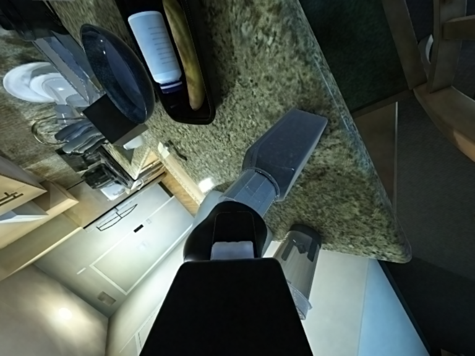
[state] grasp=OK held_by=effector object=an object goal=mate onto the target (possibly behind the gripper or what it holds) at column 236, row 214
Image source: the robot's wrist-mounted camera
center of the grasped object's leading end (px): [237, 225]
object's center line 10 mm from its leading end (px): [232, 235]
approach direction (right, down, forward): [0.57, -0.60, 0.56]
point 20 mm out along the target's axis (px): [221, 232]
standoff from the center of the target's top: 10.6 mm
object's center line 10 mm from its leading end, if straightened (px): [229, 236]
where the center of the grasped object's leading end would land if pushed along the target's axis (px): [245, 215]
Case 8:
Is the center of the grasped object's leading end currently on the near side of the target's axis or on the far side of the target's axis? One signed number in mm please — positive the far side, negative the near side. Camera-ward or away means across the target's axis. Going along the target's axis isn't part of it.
-8.6
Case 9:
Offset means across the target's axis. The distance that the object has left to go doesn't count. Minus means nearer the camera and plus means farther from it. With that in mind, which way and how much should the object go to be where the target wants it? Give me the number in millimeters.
+8.6 mm
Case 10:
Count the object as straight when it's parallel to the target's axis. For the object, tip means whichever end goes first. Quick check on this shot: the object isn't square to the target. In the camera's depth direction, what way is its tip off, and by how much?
Away from the camera, 19°
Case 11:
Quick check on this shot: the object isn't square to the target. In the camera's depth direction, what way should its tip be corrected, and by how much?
Toward the camera, 19°
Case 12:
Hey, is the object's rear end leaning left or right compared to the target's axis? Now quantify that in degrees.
6 deg right
